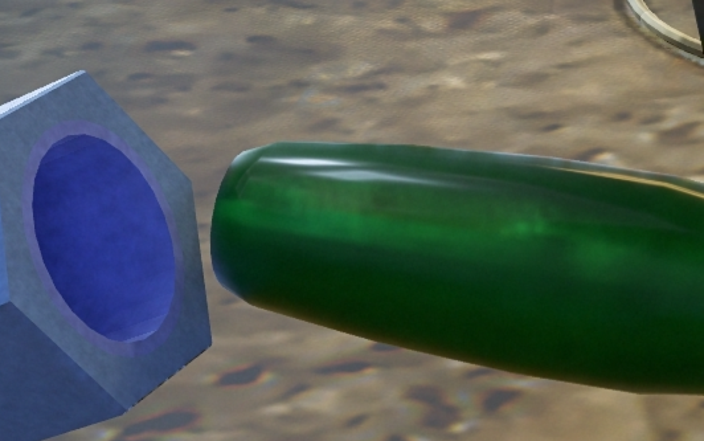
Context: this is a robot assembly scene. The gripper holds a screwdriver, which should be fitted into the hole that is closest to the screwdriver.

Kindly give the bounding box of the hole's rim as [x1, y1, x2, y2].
[32, 133, 175, 342]
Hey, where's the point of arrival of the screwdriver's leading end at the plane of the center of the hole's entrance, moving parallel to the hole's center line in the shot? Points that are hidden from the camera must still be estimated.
x=178, y=236
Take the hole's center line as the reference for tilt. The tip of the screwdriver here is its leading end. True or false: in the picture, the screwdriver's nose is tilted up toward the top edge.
True
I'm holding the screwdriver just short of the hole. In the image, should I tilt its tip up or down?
Down
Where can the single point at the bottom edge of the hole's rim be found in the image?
x=143, y=339
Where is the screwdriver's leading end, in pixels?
x=226, y=218
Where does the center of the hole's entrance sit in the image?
x=106, y=237
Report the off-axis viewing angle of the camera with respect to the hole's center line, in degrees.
53°
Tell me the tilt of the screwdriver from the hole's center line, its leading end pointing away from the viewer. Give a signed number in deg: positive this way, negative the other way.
-7
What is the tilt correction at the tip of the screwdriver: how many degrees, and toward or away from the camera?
7° away from the camera
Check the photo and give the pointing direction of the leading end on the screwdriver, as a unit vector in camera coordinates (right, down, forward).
[-0.87, -0.18, 0.46]
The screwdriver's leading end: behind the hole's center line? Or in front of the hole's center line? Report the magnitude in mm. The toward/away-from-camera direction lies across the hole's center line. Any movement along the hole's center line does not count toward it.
Behind, 13.3 mm
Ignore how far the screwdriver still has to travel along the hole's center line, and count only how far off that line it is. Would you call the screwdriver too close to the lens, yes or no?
No
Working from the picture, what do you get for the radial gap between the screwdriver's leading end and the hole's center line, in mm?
13.6 mm
